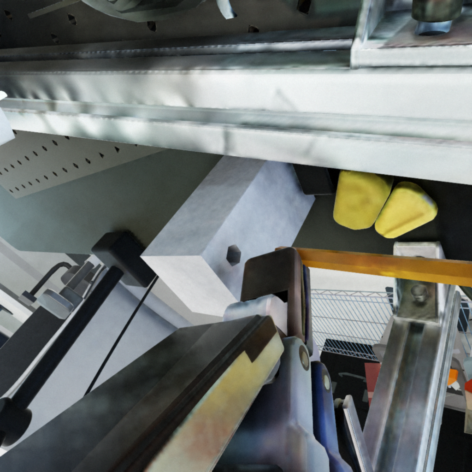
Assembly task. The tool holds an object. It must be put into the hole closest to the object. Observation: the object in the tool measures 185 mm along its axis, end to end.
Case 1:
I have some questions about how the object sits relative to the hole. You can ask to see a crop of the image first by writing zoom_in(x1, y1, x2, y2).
zoom_in(180, 170, 370, 360)
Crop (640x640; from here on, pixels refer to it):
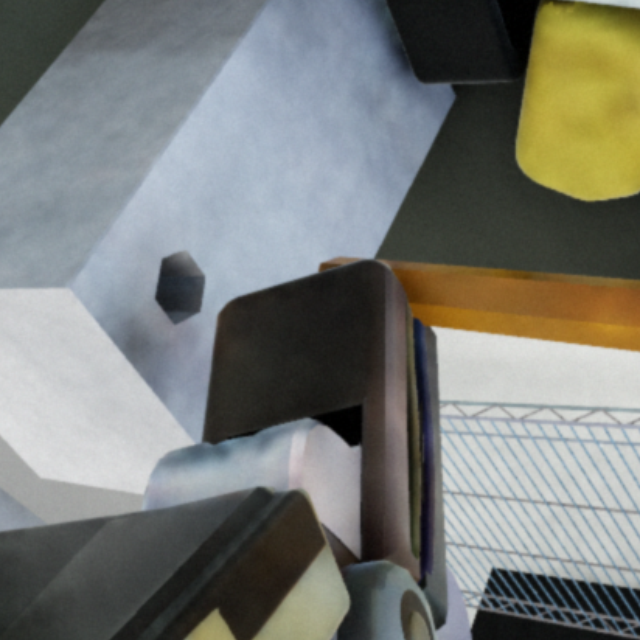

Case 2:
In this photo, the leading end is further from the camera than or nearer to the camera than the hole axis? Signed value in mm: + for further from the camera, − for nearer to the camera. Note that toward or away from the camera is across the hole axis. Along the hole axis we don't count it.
-5

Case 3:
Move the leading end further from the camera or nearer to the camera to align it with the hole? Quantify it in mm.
5 mm further

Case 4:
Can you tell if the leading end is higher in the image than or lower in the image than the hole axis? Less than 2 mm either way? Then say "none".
none

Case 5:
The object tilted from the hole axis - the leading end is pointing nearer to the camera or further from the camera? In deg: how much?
3° further

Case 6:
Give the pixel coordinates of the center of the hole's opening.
(180, 287)

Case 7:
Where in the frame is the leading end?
(328, 284)

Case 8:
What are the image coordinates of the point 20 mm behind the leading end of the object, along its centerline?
(474, 298)

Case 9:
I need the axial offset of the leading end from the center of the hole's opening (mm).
29

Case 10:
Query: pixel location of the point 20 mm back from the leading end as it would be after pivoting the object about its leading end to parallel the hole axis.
(478, 282)

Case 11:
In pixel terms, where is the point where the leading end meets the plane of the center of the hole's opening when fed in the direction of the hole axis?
(157, 286)

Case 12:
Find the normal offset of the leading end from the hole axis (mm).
5
